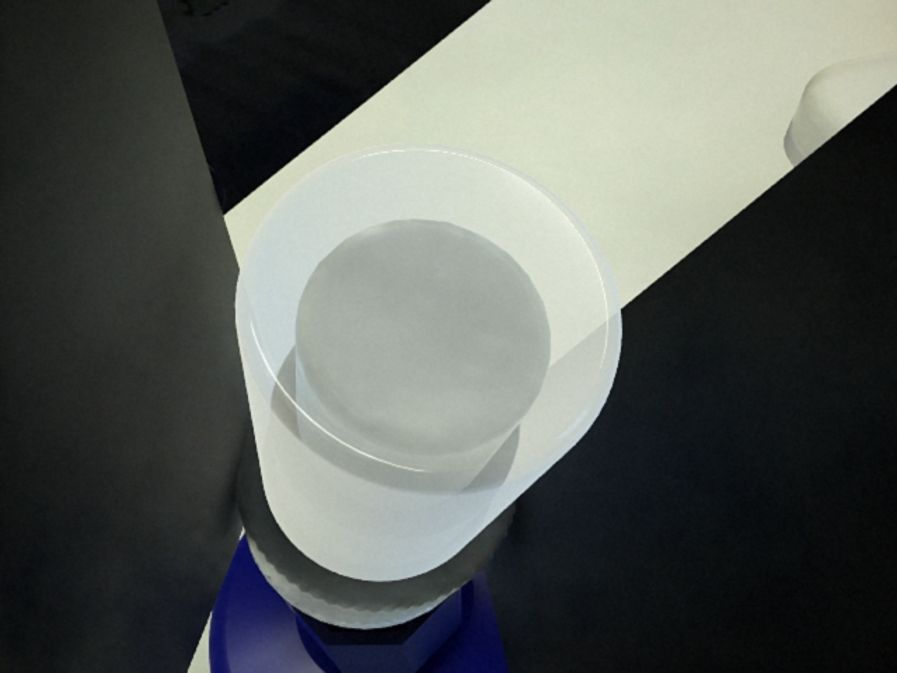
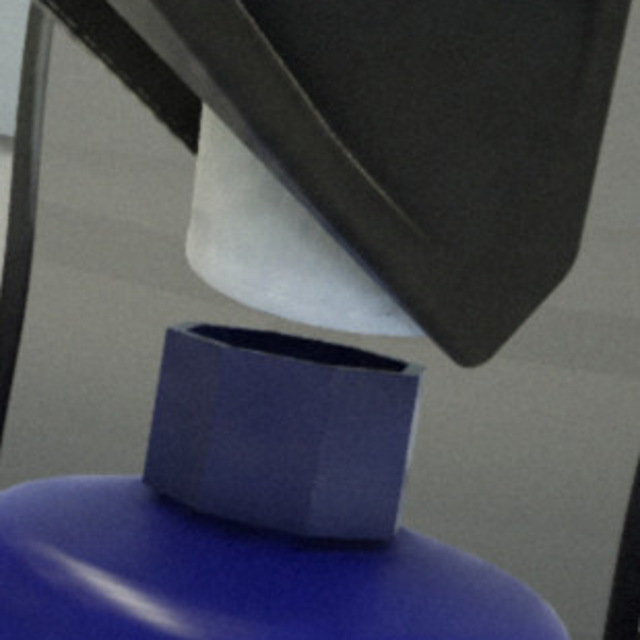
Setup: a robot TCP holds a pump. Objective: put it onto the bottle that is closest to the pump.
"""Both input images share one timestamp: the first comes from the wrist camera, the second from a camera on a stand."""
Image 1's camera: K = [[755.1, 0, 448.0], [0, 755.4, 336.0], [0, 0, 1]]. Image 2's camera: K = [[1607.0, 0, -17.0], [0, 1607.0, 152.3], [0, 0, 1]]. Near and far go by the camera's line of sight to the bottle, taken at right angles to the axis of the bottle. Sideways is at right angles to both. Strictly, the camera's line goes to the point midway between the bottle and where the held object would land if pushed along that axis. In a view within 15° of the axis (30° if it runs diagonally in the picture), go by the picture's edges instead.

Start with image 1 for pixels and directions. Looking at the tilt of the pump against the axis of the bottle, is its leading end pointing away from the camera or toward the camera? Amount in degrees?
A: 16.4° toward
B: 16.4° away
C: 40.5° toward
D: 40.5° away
B

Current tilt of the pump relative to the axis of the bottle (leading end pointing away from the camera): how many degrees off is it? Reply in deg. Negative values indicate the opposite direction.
16.4

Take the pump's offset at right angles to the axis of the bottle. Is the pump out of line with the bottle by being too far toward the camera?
No

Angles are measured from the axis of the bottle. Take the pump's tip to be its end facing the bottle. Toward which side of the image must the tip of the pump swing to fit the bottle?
Right

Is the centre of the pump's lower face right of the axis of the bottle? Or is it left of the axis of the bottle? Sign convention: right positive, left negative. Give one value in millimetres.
1.9

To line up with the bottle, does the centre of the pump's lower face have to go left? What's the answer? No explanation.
yes
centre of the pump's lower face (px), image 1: x=368, y=498
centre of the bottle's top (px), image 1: x=369, y=554
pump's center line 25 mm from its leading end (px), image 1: x=391, y=432
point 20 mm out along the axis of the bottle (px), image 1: x=341, y=476
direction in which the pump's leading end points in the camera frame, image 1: [-0.17, 0.41, 0.89]
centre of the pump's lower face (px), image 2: x=350, y=268
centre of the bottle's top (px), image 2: x=297, y=347
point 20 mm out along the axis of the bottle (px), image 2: x=335, y=110
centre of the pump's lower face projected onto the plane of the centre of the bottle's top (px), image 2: x=337, y=352
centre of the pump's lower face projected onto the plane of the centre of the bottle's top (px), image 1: x=376, y=524

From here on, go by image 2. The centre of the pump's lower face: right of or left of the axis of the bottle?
right

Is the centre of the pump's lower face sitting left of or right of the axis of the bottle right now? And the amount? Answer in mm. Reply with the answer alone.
right, 3.3 mm
